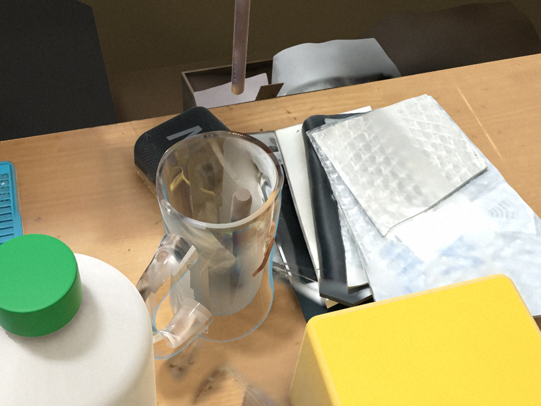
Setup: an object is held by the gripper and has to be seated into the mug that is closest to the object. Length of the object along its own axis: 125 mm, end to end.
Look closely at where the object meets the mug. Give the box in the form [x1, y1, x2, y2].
[90, 30, 350, 290]
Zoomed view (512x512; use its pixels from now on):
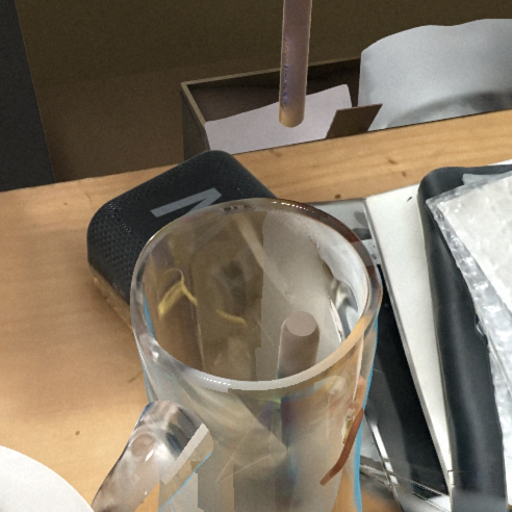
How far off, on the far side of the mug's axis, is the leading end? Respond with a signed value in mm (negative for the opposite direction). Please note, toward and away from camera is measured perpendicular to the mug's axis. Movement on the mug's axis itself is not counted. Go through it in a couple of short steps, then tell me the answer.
Leading end at (291, 120), mug at (255, 289)
Gap along the axis ≈ 29.3 mm
Pushed straight in, it lands at (288, 191)
Its miss has a component of 99.0 px further from the camera
Scale that way ≈ 2.63 px/mm
Offset = 99.0 / 2.63 = 37.6 mm
So: 37.6
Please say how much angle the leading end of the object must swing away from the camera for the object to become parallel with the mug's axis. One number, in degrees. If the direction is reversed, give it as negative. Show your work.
Leading end at (291, 120)
30 mm back along its center line: (295, 39)
If it were straight, that would be at (294, 38)
The difference has a component of 1.2 px nearer to the camera
At about 2.57 px/mm, that's 1.2 / 2.57 = 0.5 mm
Its tail end leans asin(0.5 / 30) = 1° that way, so its leading end points further from the camera
So: -1
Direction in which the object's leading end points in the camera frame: [-0.07, 0.58, 0.81]
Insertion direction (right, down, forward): [-0.07, 0.59, 0.81]
